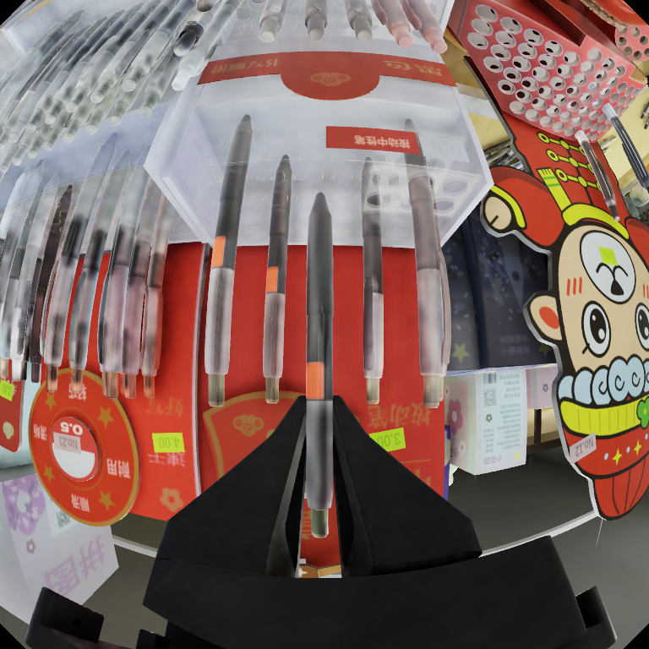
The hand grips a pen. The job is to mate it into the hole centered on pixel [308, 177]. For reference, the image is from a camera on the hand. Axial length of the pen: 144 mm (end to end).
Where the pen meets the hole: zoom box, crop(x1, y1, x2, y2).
crop(260, 130, 390, 260)
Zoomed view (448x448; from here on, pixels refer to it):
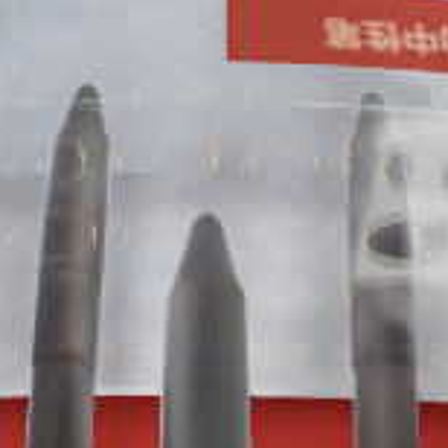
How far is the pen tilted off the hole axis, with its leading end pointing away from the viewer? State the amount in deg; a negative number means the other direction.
1
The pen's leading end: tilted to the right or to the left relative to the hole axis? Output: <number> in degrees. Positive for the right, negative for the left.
0
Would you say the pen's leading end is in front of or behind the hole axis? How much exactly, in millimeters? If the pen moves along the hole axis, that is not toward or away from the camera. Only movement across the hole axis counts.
Behind, 7 mm
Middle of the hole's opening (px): (167, 163)
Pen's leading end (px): (206, 218)
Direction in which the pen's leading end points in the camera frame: [0.00, -0.97, 0.24]
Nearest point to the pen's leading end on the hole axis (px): (166, 186)
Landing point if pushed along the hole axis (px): (207, 195)
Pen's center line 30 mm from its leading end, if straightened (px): (204, 416)
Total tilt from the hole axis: 1°
